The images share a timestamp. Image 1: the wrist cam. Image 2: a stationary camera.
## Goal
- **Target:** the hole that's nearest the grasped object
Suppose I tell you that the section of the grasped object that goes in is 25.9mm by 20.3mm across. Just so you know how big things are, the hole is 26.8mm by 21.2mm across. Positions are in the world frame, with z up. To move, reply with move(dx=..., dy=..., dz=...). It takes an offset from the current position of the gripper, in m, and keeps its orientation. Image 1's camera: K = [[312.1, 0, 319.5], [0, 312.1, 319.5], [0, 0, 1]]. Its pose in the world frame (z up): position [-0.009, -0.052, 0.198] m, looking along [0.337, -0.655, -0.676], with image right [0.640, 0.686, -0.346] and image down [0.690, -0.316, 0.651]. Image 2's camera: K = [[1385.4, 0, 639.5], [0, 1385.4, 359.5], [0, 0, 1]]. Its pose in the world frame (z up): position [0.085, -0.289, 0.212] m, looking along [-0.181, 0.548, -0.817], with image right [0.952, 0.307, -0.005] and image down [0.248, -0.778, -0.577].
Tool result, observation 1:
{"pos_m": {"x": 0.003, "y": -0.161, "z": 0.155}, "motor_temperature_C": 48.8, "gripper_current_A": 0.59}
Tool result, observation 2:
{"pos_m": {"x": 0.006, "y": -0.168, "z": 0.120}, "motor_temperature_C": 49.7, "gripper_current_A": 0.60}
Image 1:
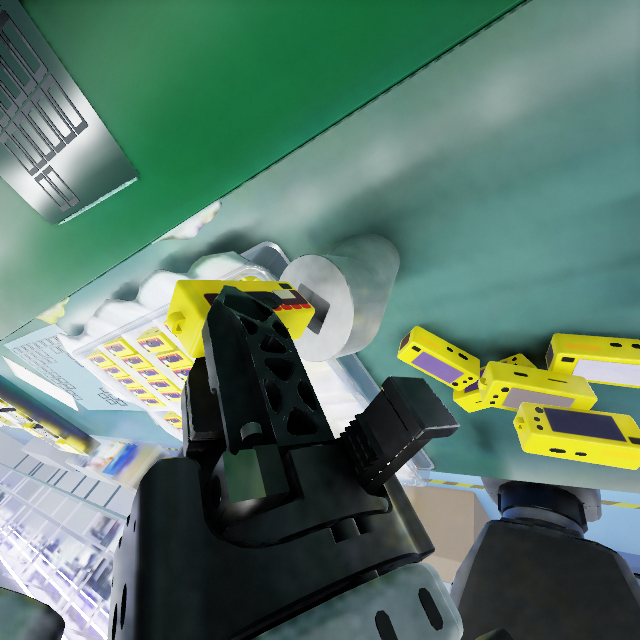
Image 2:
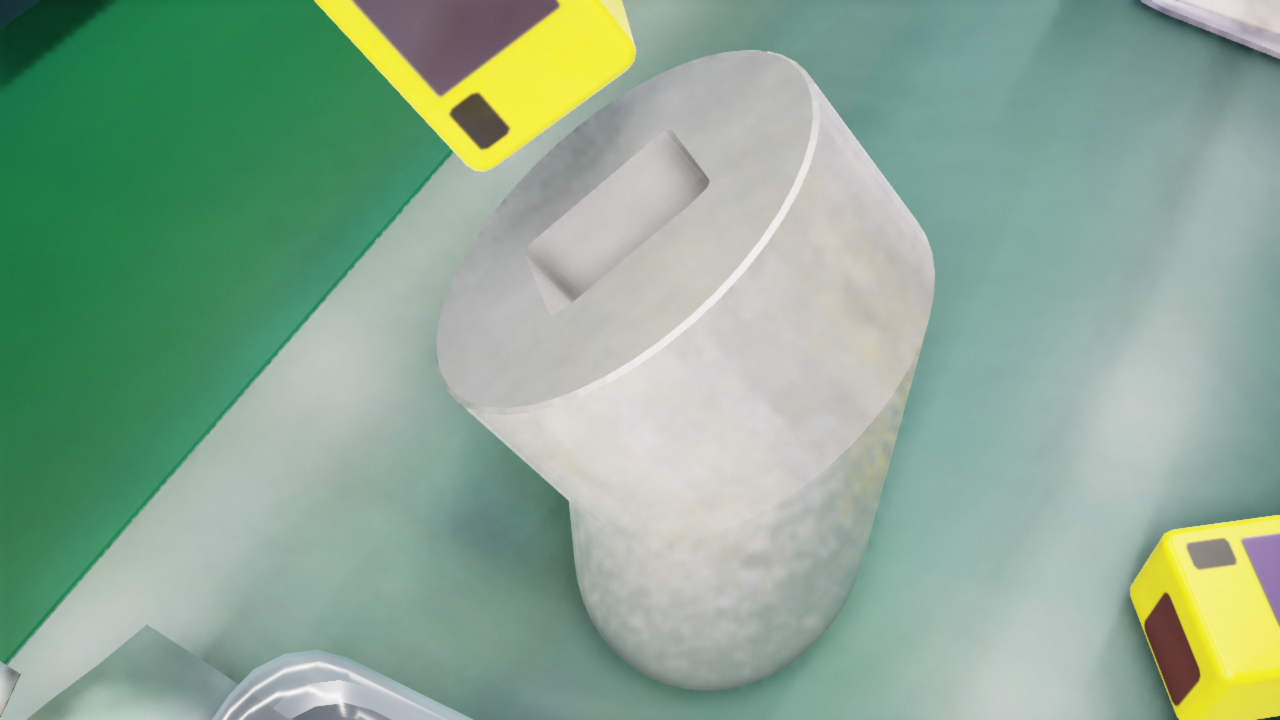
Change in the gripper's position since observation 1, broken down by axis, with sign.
{"x": 0.003, "y": -0.007, "z": -0.035}
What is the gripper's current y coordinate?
-0.168
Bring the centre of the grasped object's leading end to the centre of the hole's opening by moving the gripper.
move(dx=0.009, dy=-0.006, dz=-0.015)
